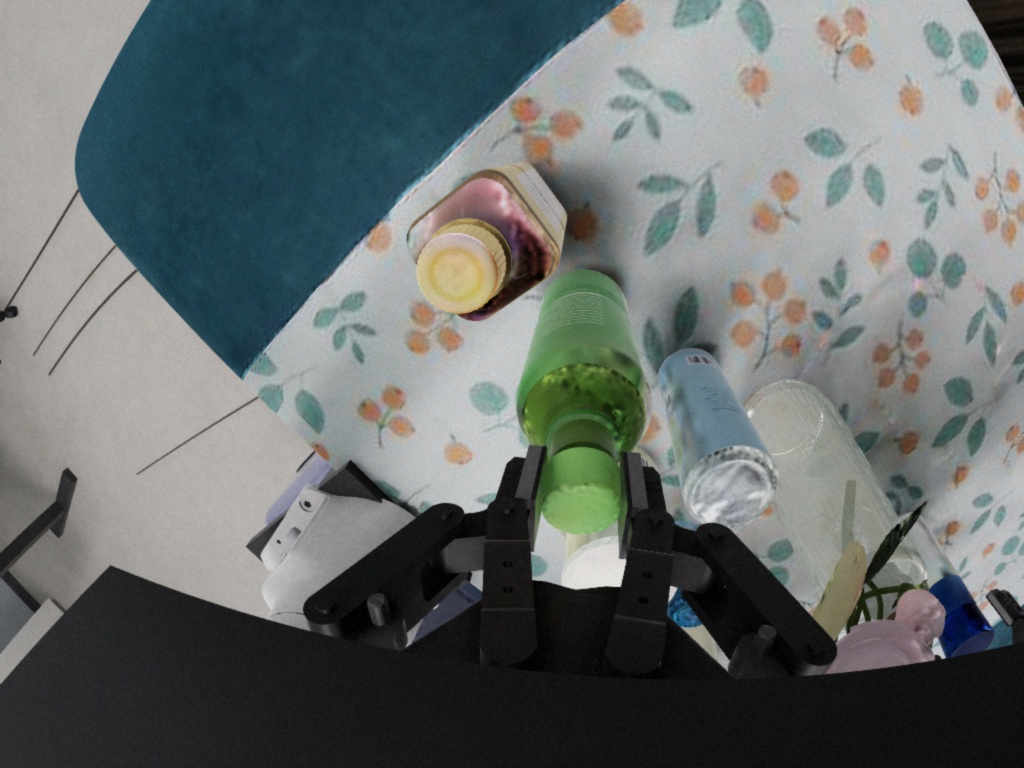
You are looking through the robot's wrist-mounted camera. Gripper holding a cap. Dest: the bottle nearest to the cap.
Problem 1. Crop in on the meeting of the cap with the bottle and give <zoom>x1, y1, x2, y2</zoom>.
<zoom>520, 400, 660, 540</zoom>
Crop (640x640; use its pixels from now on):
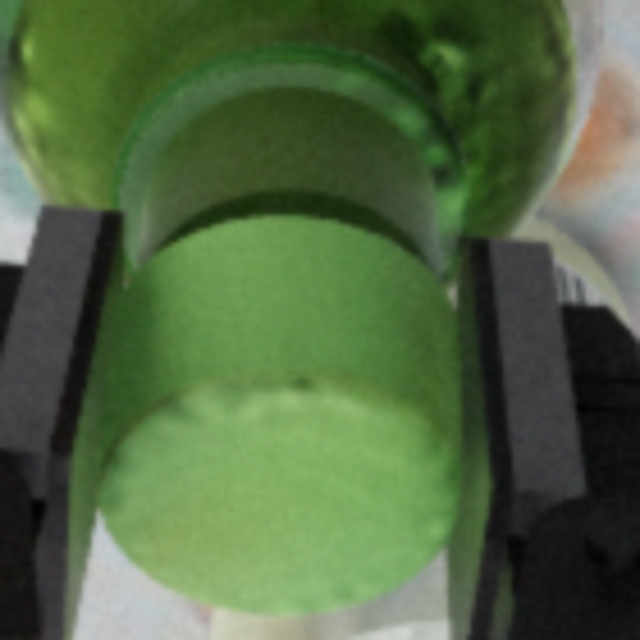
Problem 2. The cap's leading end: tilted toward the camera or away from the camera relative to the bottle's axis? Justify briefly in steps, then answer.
If it were straight, the cap would be seen about 35° from end-on
It's seen about 45° from end-on
Its rear end leans 45 - 35 = 10° away from the camera, so its leading end points toward the camera
Final answer: toward
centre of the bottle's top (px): [288, 322]
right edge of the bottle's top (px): [445, 324]
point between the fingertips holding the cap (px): [286, 362]
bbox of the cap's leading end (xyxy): [108, 214, 460, 463]
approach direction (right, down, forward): [0.13, -0.43, 0.90]
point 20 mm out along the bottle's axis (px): [284, 470]
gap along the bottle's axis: 2.6 mm
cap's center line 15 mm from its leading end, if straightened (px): [280, 456]
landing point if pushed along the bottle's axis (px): [284, 327]
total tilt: 10°
